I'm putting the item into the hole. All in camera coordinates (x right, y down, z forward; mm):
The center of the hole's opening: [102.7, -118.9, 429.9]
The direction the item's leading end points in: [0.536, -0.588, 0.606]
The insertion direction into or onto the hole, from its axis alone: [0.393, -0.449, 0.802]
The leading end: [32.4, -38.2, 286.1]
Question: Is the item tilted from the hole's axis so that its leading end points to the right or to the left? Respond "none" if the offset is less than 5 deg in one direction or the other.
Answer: Right
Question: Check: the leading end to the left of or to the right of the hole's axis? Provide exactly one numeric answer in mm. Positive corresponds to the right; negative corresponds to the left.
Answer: +0.2
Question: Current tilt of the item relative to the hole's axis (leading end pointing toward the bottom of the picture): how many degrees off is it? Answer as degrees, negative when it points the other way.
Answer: -13
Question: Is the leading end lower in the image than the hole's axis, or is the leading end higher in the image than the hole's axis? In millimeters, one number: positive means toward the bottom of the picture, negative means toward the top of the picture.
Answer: +0.2
